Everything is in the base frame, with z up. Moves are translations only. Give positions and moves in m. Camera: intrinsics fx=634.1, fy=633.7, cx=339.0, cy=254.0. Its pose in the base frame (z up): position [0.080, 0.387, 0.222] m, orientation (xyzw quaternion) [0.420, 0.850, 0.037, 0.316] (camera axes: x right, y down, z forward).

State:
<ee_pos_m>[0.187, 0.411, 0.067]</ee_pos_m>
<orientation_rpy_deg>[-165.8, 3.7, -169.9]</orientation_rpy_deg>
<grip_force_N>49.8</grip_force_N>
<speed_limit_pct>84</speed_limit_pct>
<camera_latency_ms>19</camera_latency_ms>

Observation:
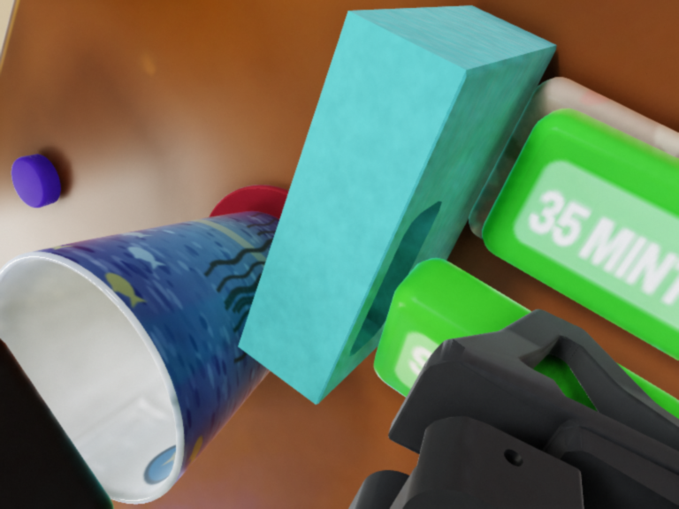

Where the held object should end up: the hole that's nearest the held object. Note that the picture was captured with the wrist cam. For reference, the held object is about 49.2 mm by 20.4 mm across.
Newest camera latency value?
19 ms
